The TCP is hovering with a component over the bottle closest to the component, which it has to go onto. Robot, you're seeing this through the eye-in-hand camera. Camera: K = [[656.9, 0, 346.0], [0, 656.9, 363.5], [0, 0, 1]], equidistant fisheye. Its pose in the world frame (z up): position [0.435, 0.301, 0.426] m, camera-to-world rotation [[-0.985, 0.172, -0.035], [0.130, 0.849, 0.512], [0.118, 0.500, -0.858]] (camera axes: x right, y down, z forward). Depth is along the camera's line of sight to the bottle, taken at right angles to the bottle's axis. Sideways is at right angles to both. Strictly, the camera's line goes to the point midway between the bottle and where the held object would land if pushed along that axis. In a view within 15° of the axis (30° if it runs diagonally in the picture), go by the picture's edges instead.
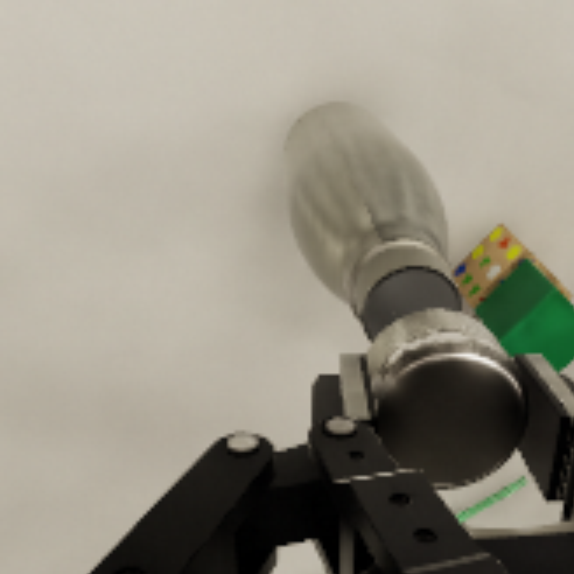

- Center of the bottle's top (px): (412, 313)
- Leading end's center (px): (432, 378)
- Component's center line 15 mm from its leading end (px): (443, 403)
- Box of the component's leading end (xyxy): [358, 308, 503, 443]
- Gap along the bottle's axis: 36.6 mm
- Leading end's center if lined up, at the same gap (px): (440, 373)
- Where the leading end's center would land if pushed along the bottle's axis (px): (405, 317)
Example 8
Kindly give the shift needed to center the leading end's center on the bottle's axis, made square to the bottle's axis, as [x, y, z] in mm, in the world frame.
[-2.3, -1.0, 0.0]
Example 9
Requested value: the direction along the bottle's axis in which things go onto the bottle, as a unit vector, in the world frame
[0.00, 0.00, -1.00]
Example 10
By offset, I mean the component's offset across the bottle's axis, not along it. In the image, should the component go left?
No
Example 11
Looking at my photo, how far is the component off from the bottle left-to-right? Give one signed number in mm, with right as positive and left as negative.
-2.6 mm
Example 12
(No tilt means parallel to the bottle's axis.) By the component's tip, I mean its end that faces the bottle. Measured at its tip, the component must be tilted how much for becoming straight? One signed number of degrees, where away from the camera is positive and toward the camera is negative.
-9.0°
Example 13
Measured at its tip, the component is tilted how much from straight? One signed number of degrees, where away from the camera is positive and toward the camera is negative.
+9.0°
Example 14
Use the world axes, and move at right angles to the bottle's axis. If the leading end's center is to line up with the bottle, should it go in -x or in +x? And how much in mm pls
2.3 mm -x
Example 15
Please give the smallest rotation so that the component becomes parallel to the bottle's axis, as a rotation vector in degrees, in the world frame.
[-9, -2, 0]
